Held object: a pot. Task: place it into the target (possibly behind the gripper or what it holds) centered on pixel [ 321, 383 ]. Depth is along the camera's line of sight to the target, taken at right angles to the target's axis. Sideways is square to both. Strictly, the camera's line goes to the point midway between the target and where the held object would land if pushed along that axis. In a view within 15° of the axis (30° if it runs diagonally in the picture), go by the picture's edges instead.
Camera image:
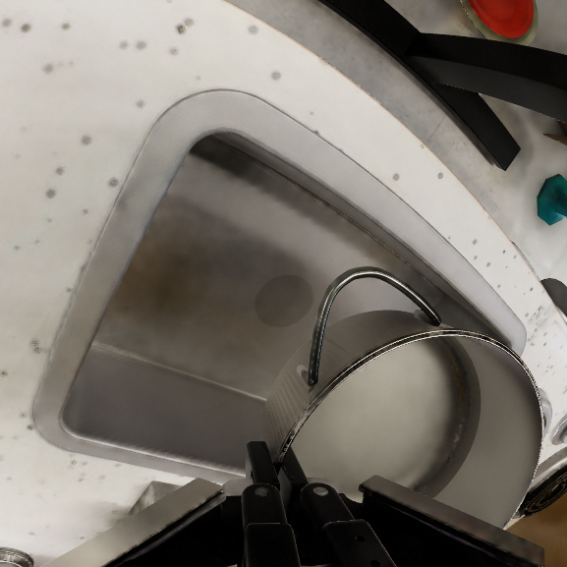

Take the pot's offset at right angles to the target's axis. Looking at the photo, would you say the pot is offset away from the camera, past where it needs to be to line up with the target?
Yes
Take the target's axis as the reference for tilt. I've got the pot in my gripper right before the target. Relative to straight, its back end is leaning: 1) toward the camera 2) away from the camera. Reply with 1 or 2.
1
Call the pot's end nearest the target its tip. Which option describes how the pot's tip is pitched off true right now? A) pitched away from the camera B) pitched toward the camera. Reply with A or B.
A
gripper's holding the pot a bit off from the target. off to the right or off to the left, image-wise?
to the right
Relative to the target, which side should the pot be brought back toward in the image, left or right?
Left
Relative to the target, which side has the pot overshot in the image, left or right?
Right
